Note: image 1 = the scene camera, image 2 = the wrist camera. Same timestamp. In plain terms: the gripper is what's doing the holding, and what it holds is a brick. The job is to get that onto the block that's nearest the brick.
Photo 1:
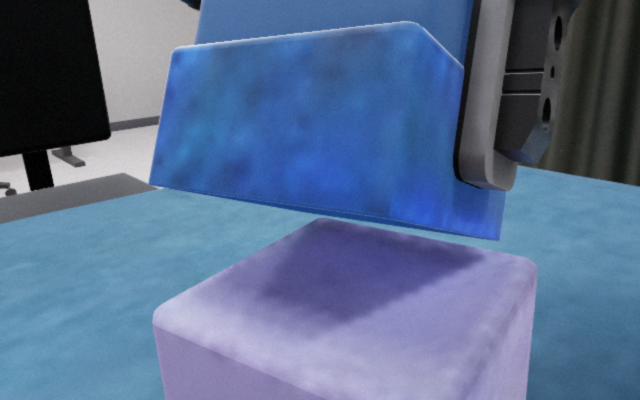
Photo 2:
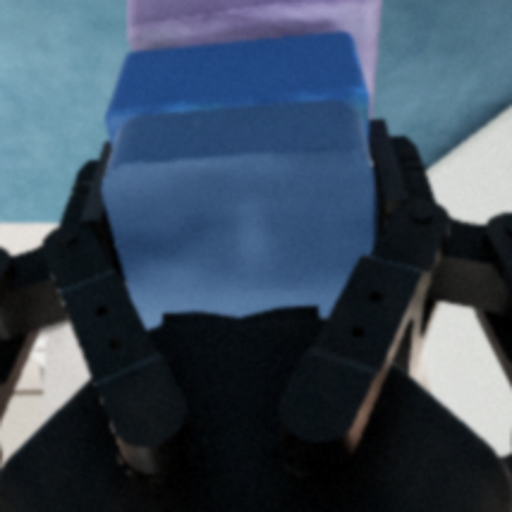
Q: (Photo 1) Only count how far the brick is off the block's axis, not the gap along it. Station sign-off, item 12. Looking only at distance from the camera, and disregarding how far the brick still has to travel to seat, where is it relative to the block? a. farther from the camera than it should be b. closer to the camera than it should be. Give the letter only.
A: a
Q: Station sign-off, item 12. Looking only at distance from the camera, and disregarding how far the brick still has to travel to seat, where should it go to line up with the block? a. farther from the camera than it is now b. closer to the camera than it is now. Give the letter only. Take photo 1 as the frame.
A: b
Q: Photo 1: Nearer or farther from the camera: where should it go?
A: nearer
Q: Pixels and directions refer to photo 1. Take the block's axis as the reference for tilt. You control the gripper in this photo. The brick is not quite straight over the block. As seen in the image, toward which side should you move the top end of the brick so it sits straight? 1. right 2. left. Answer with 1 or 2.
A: 2
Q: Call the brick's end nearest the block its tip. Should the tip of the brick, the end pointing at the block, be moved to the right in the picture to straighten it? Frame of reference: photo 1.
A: Yes
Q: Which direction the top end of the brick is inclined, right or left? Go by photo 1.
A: It is inclined to the right.
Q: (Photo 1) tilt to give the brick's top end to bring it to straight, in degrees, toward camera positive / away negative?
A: +21.2°
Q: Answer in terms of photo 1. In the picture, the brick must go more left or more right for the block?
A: More right
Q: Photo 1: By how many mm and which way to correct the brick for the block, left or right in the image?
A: 5 mm right
